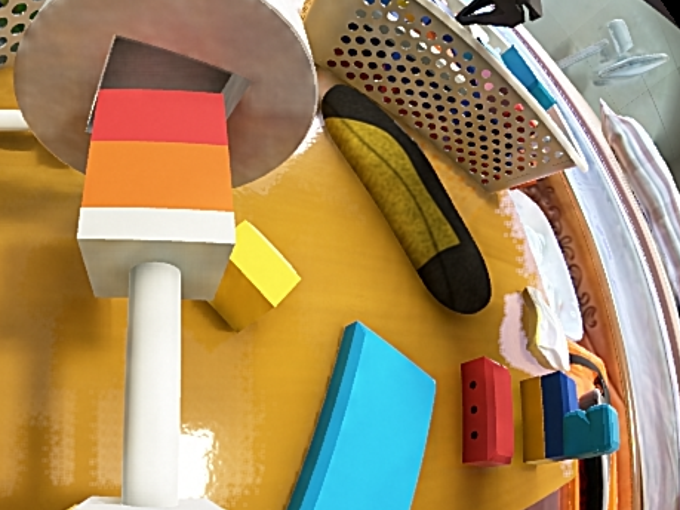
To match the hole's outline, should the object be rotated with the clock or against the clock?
with
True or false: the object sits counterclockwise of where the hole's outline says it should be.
True.
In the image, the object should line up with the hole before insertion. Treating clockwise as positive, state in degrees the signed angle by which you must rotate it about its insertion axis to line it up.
+16°
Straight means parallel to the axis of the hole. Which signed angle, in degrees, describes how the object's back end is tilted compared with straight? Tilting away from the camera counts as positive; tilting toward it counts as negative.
+3°
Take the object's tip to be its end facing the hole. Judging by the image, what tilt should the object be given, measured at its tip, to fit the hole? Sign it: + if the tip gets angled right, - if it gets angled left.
5°
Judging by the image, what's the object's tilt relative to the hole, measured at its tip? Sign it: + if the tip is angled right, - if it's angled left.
-5°
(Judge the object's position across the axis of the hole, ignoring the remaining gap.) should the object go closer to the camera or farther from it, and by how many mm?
closer to the camera, 6.5 mm
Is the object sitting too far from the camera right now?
Yes
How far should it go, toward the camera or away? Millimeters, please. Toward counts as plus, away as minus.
+6.5 mm
